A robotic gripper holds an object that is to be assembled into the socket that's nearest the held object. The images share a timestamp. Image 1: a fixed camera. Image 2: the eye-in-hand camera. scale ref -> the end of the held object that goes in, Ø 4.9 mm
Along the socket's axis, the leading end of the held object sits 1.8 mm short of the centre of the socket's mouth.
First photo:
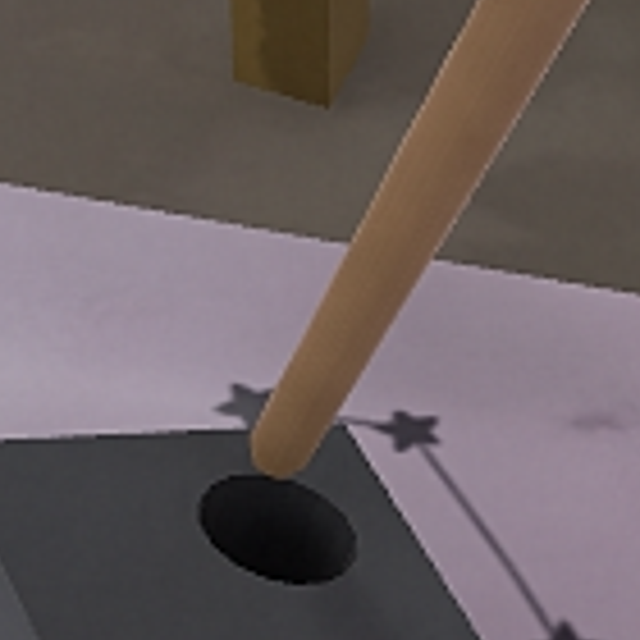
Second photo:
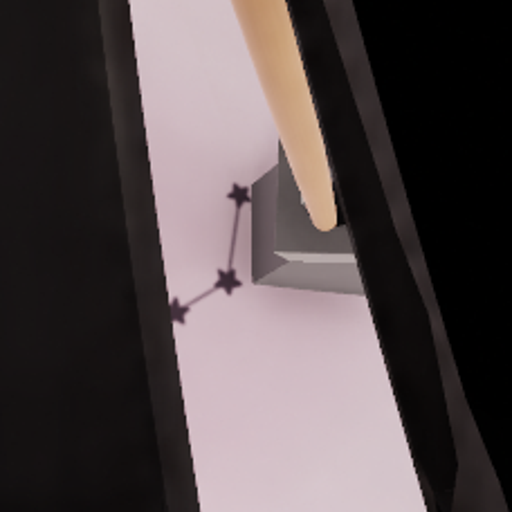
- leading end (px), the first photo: (272, 461)
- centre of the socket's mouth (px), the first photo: (278, 528)
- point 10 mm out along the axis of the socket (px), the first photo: (323, 404)
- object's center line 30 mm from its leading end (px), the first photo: (464, 121)
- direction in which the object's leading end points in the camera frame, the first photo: [-0.32, 0.66, 0.68]
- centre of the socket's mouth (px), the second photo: (332, 197)
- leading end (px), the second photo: (325, 221)
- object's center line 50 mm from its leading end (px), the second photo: (301, 137)
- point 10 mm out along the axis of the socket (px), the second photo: (330, 192)
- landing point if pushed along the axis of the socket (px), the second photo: (325, 221)
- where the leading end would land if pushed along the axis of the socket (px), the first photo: (264, 482)
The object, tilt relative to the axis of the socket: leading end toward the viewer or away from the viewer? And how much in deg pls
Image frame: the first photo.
away, 7 degrees
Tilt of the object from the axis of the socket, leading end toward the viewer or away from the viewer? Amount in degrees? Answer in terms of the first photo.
away, 7 degrees
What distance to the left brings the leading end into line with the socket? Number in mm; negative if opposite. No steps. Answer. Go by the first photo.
-2
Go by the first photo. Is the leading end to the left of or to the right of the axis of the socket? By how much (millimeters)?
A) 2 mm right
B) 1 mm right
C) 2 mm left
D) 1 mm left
C
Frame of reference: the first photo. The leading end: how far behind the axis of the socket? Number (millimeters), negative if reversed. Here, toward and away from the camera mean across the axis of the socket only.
4
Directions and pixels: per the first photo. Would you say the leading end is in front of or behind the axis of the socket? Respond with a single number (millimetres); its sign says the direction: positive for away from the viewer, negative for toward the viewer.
4
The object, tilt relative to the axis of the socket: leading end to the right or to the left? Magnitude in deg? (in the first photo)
left, 7 degrees
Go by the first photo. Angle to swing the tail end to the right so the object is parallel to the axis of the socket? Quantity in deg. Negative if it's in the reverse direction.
-7
